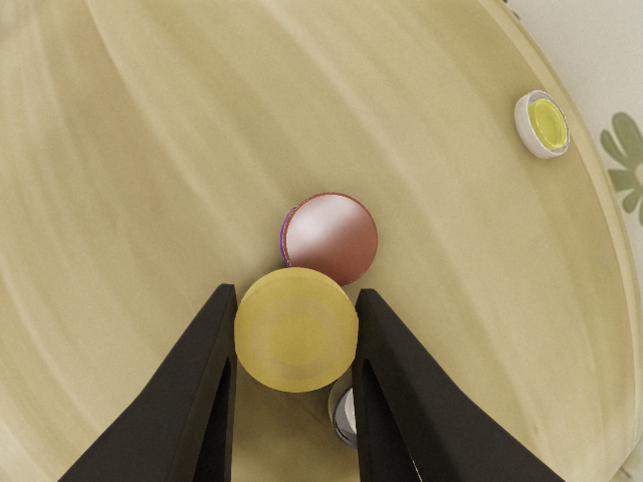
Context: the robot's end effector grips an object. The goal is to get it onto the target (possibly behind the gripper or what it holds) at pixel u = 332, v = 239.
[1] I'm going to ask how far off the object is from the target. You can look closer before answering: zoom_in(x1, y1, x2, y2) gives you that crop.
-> zoom_in(70, 92, 460, 482)
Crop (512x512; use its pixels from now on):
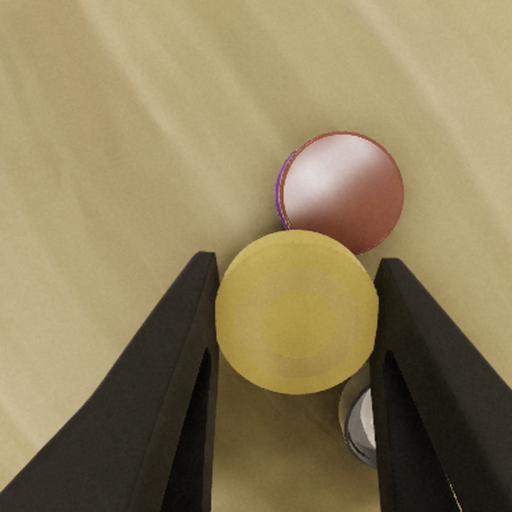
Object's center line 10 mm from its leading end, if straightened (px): (298, 319)
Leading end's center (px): (295, 304)

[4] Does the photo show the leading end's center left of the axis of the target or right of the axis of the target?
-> Left

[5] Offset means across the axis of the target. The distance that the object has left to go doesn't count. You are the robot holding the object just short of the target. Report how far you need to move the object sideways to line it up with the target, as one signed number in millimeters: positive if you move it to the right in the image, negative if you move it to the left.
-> +12 mm
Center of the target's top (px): (343, 193)
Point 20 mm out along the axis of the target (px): (361, 193)
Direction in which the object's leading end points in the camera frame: [-0.12, -0.11, 0.99]

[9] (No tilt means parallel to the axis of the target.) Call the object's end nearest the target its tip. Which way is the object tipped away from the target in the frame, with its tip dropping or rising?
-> rising
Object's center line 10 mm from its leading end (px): (298, 325)

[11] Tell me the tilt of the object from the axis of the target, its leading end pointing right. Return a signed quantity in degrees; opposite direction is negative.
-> 0

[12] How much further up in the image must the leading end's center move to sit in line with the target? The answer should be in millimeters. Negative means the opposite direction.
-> 21

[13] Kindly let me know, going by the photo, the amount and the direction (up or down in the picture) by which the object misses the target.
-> Down, 21 mm
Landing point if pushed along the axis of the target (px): (293, 287)
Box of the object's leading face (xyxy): [219, 229, 370, 369]

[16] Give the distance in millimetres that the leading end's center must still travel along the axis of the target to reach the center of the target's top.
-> Can't tell exactly when looking along the axis: probably 8 to 19 mm. A side view would help.
